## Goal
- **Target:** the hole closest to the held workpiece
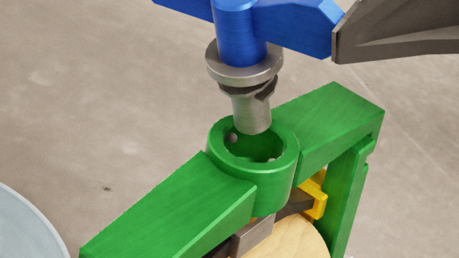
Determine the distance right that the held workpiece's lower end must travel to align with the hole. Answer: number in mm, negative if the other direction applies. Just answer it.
1.2
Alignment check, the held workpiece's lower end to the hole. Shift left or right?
right
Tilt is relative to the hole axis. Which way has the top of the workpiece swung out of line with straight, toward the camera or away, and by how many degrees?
Toward the camera, 7°
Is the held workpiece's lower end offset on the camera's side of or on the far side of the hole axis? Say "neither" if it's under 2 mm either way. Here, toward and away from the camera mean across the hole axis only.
far side
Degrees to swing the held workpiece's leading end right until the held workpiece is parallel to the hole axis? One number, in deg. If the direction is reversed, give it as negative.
-14
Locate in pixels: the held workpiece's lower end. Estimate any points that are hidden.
[253, 125]
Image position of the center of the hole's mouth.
[254, 141]
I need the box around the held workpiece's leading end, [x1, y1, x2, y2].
[234, 112, 272, 138]
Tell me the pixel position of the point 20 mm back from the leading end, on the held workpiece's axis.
[247, 77]
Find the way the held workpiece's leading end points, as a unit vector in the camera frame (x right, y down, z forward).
[0.11, 0.73, 0.68]
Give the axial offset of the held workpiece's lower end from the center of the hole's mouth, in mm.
4.1
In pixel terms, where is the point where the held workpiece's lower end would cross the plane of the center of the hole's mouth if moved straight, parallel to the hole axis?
[251, 135]
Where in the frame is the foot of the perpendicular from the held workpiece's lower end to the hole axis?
[256, 131]
